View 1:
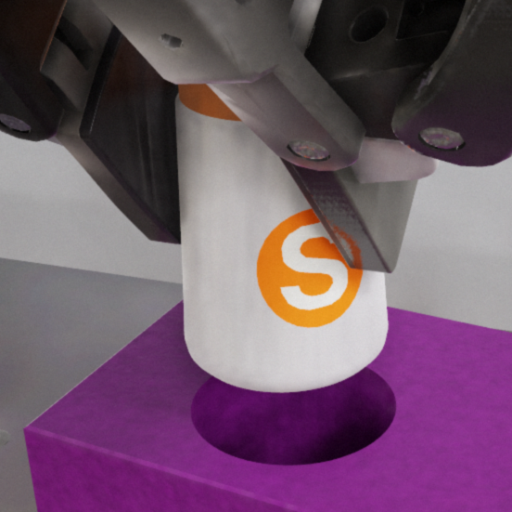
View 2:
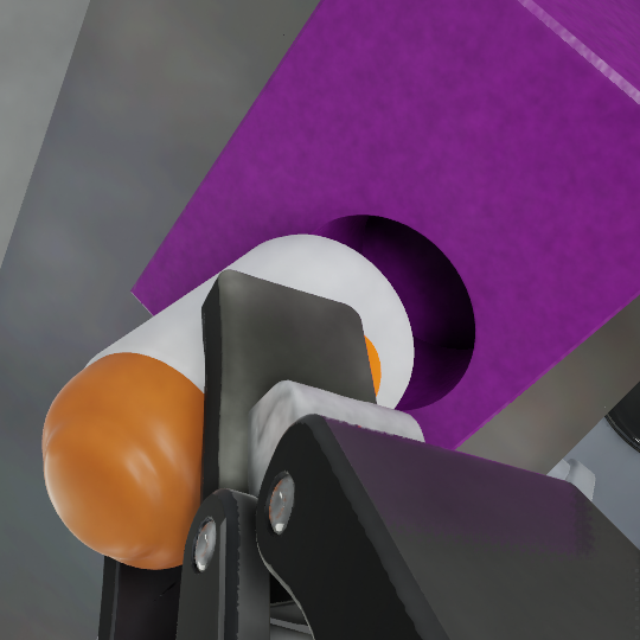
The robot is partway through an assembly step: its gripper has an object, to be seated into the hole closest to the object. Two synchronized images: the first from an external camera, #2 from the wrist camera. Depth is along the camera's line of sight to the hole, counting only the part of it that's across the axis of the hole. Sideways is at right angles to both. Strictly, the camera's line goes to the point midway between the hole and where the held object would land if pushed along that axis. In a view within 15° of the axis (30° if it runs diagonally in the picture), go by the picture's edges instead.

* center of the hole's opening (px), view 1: (293, 404)
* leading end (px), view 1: (286, 345)
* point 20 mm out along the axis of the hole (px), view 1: (288, 302)
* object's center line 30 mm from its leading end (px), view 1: (278, 184)
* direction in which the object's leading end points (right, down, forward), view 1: [0.06, 0.87, 0.50]
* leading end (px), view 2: (323, 328)
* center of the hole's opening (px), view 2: (374, 315)
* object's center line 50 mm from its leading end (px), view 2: (135, 465)
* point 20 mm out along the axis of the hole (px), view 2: (314, 358)
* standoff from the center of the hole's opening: 9.3 mm
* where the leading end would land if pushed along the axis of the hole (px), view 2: (350, 309)
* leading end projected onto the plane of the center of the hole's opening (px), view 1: (288, 390)
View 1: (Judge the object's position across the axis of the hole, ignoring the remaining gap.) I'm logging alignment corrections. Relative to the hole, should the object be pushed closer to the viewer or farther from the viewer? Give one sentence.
It should be pushed closer to the viewer.
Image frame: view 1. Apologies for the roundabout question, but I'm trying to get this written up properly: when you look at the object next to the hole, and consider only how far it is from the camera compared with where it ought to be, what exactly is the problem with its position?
It's too far from the camera
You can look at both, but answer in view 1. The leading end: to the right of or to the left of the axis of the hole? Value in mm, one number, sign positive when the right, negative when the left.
-0.6
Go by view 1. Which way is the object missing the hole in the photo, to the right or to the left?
It's missing it to the left.
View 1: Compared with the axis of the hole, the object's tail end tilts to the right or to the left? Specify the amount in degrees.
0 degrees
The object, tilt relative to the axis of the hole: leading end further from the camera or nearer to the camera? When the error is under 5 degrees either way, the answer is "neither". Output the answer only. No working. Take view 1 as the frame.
neither
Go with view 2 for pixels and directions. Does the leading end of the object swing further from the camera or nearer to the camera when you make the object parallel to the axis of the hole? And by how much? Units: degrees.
0 degrees
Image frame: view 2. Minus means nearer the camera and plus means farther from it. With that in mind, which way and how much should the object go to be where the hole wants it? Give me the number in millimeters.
-3.4 mm
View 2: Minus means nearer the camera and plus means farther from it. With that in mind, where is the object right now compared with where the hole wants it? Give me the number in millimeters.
+3.4 mm
